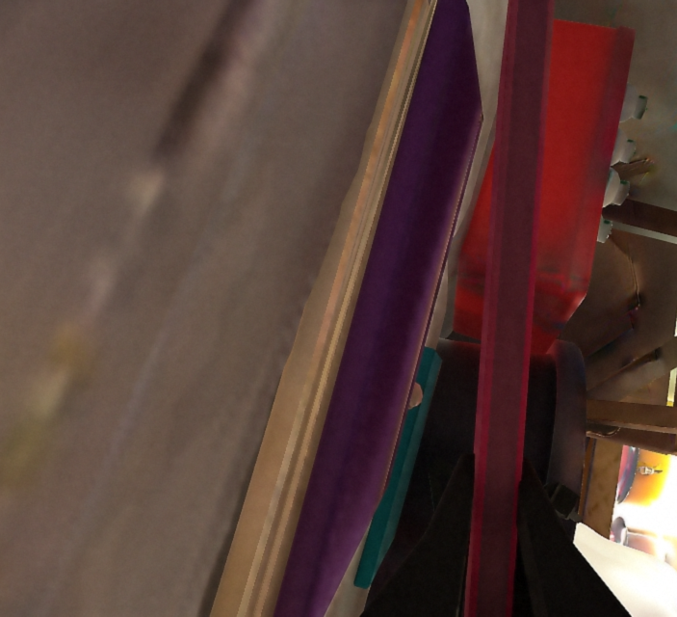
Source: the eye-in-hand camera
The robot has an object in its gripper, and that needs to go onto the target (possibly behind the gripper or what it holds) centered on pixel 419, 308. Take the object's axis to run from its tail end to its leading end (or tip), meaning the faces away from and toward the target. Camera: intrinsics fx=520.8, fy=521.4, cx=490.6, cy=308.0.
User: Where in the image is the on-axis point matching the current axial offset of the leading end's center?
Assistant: [483, 325]

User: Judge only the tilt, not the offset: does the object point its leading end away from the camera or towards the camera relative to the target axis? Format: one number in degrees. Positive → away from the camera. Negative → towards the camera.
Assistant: -1

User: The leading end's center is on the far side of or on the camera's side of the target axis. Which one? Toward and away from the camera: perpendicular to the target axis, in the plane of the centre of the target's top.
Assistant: Camera's side

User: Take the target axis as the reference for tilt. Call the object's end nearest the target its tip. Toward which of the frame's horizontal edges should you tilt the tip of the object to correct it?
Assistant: Toward the top edge

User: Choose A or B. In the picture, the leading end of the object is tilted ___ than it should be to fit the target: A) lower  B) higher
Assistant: A

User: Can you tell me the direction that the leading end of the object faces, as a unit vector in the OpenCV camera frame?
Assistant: [-1.00, -0.07, -0.02]

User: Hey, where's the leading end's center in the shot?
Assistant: [484, 325]

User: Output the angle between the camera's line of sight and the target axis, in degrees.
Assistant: 83 degrees

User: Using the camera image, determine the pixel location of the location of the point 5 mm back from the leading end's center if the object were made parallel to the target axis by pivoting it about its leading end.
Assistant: [497, 328]

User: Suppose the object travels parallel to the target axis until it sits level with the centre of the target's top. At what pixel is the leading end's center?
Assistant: [408, 306]

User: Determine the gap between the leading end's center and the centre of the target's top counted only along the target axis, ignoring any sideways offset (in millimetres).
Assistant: 28.1 mm
